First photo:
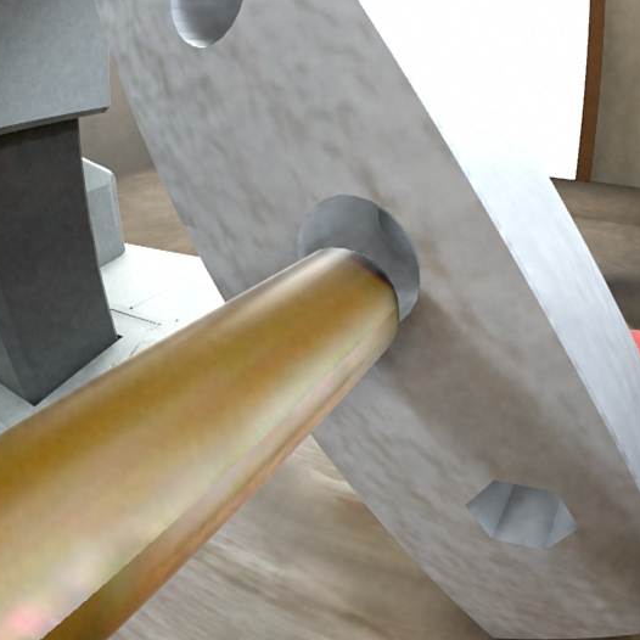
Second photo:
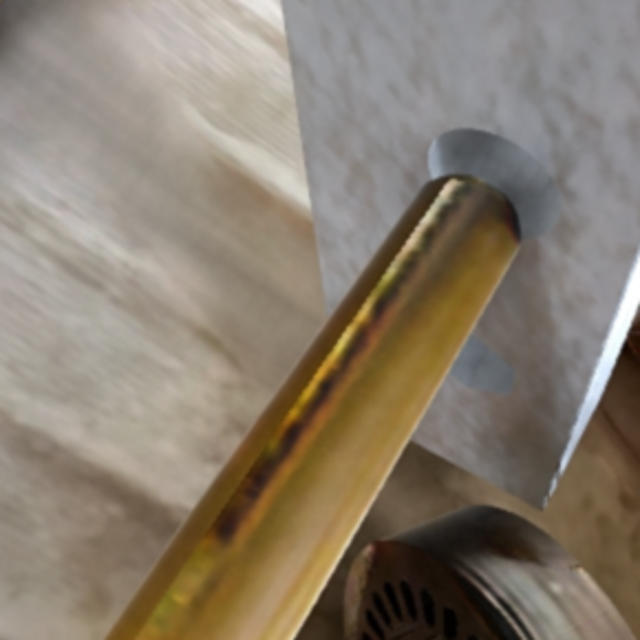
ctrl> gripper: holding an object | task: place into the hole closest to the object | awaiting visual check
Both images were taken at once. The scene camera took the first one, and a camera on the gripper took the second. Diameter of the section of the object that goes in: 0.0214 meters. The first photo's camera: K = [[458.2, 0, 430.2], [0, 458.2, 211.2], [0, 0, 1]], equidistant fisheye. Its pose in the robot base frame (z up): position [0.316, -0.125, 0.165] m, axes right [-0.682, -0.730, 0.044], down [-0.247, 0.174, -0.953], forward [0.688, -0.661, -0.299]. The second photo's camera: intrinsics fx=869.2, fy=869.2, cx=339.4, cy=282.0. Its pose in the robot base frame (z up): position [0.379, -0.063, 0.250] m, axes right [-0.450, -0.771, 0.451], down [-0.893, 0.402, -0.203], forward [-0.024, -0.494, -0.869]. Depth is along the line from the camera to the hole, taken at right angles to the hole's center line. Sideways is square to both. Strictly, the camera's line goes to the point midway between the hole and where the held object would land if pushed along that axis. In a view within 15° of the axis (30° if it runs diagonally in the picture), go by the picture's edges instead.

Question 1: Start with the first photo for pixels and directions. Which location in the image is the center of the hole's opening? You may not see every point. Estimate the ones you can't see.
(353, 265)

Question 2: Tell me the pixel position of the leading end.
(355, 296)

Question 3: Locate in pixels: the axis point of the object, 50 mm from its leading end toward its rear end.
(121, 474)

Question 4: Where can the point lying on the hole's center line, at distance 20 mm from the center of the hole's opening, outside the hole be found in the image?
(281, 312)

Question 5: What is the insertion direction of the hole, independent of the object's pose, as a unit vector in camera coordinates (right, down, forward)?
[0.40, -0.26, 0.88]

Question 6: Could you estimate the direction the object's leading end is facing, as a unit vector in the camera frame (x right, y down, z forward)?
[0.40, -0.27, 0.88]

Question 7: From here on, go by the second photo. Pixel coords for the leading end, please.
(476, 208)

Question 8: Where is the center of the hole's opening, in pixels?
(492, 185)

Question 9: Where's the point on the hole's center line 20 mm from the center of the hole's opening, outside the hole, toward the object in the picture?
(437, 266)

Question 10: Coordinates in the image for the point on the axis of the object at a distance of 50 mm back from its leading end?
(328, 427)

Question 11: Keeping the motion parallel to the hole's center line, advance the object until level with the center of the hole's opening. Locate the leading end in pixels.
(482, 200)

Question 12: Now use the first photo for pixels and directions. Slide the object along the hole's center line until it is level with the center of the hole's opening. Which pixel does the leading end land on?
(362, 291)

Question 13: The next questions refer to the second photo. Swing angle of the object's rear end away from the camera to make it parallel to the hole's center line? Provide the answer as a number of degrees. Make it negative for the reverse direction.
-0.5

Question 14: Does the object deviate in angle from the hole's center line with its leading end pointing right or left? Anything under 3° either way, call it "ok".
ok

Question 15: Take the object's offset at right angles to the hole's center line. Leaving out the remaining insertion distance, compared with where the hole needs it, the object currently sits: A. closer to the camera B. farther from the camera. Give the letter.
B

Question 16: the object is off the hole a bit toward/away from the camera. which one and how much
away, 5 mm
